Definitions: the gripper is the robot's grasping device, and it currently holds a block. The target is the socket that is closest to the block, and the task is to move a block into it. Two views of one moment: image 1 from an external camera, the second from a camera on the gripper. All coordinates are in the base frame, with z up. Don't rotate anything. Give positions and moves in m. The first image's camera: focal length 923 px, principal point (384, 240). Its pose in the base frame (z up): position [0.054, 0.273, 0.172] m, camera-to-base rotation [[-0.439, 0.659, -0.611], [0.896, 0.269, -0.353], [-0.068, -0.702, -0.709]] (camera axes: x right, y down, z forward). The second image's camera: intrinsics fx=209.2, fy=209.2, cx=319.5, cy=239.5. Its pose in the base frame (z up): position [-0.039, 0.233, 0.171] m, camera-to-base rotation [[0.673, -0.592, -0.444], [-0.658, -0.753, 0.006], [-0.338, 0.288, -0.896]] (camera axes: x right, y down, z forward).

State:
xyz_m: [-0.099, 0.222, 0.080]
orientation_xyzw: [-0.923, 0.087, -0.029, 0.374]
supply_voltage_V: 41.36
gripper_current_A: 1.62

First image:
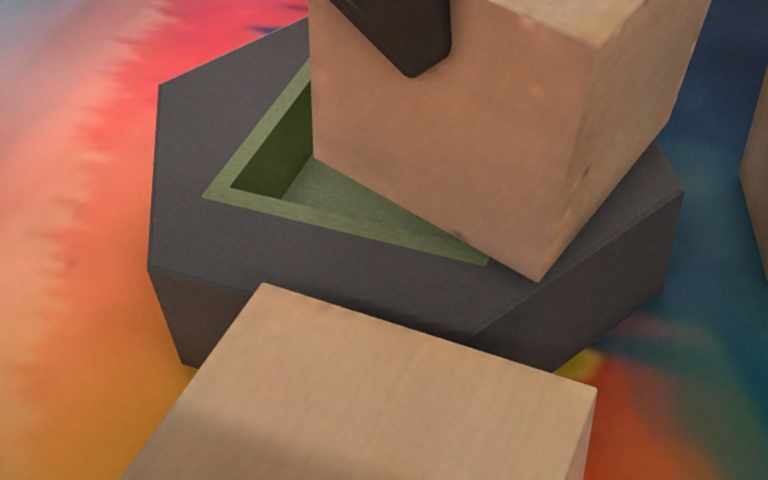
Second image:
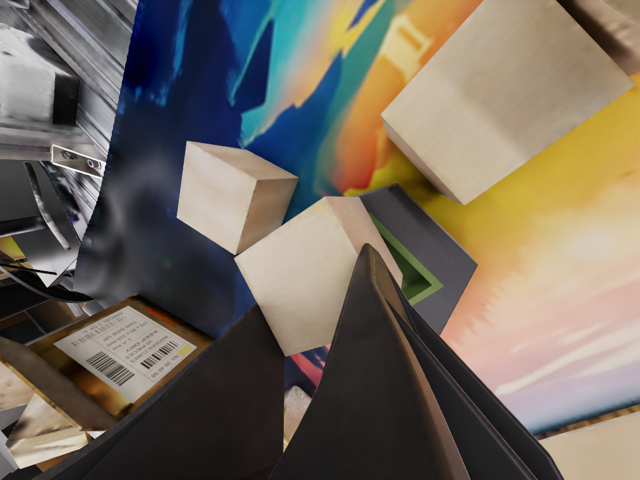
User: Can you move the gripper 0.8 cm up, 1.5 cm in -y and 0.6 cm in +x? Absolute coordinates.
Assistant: [-0.093, 0.207, 0.088]

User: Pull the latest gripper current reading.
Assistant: 1.62 A
